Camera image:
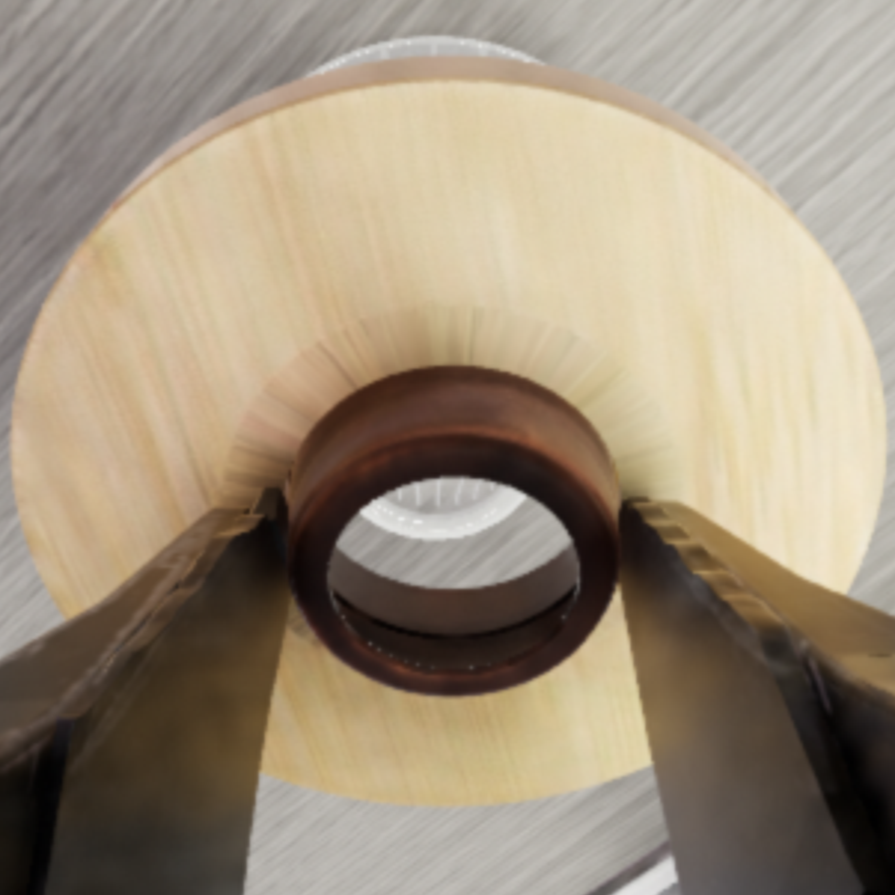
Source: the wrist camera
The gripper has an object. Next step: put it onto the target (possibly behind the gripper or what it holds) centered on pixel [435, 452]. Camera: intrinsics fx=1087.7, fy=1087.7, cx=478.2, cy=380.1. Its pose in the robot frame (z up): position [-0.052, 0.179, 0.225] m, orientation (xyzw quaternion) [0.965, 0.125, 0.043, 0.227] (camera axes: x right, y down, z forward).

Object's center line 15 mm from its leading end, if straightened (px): [453, 521]
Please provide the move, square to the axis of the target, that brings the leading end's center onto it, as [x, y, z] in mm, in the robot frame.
[-2.6, -0.7, 0.0]
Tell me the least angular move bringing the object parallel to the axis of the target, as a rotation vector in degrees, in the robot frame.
[-2, -1, 0]
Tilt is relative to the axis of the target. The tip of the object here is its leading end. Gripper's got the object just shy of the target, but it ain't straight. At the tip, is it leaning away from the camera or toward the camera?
Toward
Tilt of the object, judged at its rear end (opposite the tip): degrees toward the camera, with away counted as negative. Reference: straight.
-2°
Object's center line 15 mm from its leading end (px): [453, 524]
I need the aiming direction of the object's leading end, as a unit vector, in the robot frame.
[-0.01, 0.04, -1.00]
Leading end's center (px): [453, 464]
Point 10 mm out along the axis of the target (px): [435, 487]
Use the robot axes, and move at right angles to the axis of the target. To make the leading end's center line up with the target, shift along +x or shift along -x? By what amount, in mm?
2.6 mm -x
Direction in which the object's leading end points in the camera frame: [-0.03, -0.48, 0.88]
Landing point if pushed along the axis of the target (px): [453, 451]
